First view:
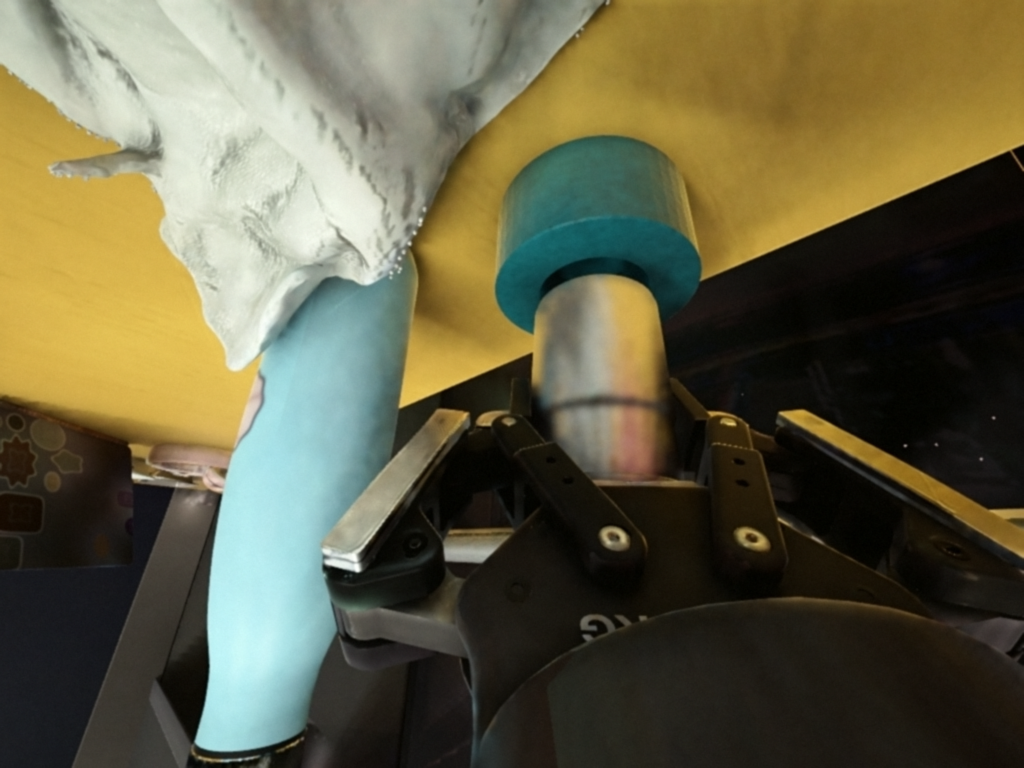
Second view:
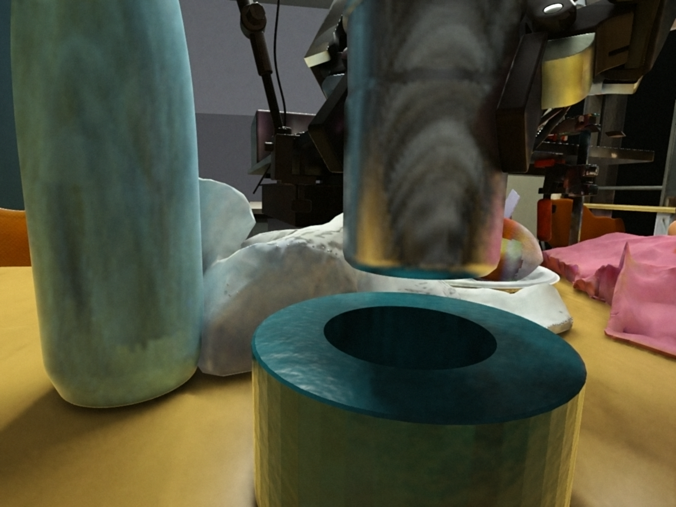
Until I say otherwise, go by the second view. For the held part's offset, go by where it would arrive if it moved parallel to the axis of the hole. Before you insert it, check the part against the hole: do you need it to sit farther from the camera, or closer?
Closer
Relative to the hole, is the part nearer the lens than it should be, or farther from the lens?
Farther
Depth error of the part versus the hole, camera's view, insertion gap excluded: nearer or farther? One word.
farther
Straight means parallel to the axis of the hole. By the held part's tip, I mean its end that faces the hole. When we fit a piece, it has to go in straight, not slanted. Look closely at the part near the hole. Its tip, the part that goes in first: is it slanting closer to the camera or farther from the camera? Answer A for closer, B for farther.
A
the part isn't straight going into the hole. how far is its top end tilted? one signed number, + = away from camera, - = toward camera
+3°
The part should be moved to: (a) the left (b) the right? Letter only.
a
